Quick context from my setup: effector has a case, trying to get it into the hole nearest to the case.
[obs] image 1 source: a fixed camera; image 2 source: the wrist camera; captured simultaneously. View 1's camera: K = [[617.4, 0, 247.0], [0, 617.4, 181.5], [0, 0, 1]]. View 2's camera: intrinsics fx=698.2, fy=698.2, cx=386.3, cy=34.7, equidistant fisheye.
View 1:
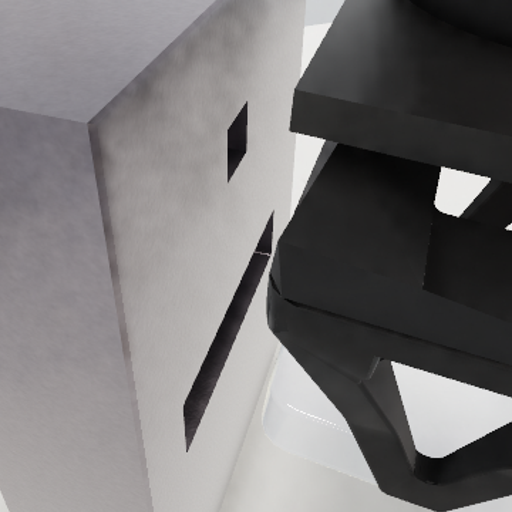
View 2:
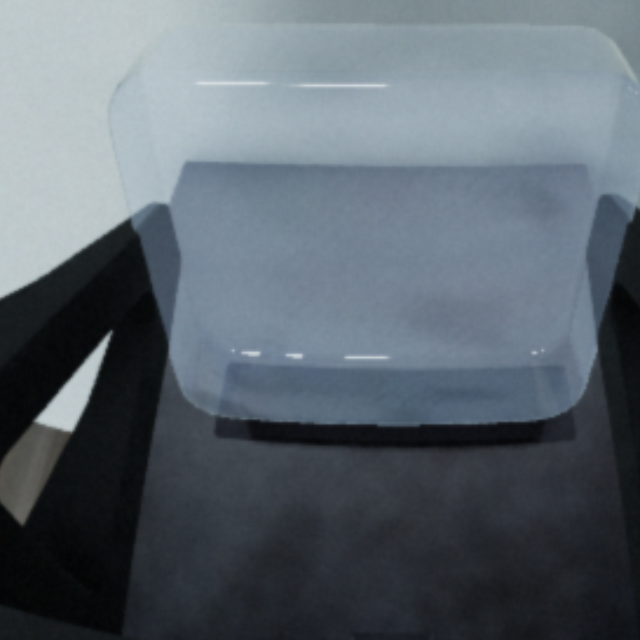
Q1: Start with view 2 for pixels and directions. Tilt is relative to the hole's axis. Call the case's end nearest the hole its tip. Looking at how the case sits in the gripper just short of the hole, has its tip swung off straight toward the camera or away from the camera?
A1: Its tip has swung 6° toward the camera.
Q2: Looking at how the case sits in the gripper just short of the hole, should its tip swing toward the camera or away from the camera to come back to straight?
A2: Its tip should swing 6° away from the camera.
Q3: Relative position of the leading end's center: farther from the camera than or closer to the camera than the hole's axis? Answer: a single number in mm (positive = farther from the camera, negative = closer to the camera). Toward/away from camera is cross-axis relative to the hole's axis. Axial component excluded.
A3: -5.7
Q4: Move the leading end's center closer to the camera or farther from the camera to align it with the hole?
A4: Farther
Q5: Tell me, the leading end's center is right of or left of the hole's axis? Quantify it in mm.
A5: 2.6 mm left
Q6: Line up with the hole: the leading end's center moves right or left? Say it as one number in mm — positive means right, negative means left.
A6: 2.6
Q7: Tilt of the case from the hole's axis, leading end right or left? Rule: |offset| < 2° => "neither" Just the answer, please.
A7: neither
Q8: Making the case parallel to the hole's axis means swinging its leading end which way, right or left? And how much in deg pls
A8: 0°
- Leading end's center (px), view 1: (296, 307)
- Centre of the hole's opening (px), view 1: (236, 314)
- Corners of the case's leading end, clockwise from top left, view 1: (327, 213), (317, 251), (256, 427), (265, 388)
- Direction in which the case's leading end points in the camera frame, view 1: [-0.94, -0.28, 0.18]
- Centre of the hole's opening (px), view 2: (395, 407)
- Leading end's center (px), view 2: (382, 392)
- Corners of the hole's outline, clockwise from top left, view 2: (228, 361), (564, 364), (577, 440), (213, 437)
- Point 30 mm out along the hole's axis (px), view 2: (395, 327)
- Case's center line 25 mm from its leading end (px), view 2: (381, 304)
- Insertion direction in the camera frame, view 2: [0.01, 0.86, 0.50]
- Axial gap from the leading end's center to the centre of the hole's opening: 16.2 mm
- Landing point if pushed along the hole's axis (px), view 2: (383, 430)
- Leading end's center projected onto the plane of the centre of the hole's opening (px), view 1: (239, 293)
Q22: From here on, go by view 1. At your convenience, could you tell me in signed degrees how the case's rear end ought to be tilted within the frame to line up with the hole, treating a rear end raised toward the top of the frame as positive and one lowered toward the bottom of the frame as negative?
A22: +4°
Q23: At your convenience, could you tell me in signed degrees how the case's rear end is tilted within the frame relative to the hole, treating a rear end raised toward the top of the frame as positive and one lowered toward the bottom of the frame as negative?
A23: -4°
